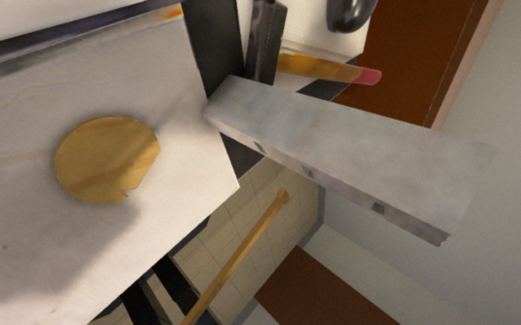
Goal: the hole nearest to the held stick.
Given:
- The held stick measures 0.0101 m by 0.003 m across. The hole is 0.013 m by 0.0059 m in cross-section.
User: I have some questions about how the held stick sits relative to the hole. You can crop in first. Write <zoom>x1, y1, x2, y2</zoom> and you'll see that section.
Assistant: <zoom>230, 130, 350, 250</zoom>
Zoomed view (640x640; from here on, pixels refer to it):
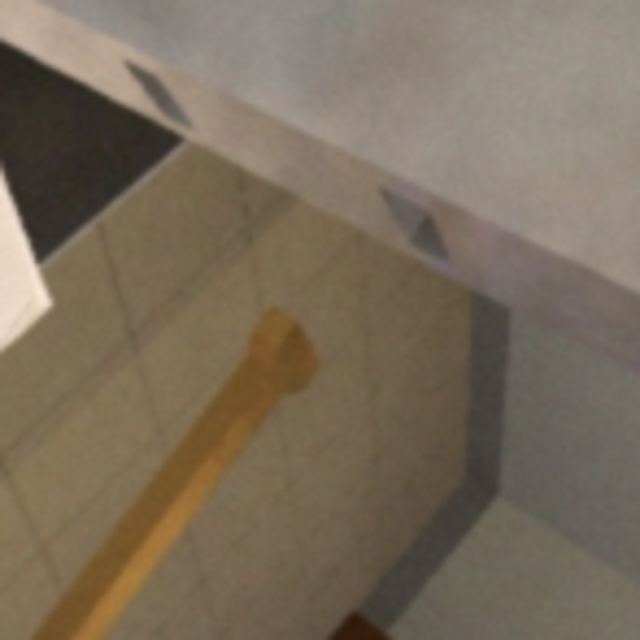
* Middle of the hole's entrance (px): (417, 227)
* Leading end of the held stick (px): (298, 335)
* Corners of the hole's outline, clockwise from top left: (375, 183), (427, 209), (456, 268), (408, 243)
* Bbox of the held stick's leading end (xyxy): [272, 304, 323, 363]
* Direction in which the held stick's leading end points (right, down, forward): [0.61, -0.75, 0.24]
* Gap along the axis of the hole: 15.4 mm
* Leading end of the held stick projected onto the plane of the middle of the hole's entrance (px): (390, 206)
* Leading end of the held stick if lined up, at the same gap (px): (326, 355)
